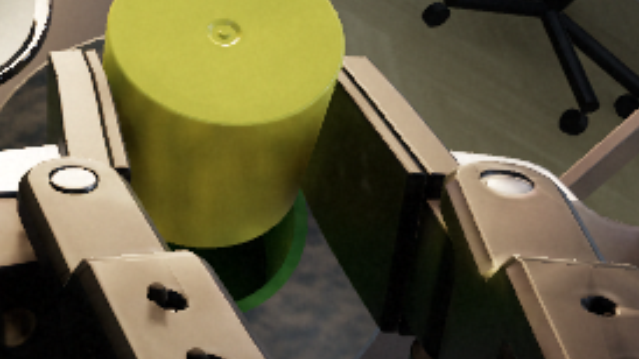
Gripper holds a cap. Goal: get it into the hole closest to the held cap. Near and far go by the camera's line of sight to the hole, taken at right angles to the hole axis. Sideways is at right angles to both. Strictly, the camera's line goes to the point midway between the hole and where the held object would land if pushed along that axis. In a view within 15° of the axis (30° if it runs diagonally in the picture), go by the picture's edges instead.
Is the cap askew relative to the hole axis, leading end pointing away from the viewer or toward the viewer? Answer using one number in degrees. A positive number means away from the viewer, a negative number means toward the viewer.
-4.2

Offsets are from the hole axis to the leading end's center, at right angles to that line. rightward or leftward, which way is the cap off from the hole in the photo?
leftward

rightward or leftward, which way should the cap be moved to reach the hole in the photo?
rightward

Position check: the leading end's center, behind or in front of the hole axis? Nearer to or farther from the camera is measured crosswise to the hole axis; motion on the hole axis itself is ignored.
behind

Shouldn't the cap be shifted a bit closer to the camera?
Yes

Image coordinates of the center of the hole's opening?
(184, 205)

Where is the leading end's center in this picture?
(196, 159)

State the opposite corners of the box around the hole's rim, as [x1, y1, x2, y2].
[74, 111, 294, 308]

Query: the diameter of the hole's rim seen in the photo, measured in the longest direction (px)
224 px

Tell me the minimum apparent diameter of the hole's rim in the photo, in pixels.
192 px

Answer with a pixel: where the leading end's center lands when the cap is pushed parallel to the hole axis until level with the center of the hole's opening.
(182, 191)
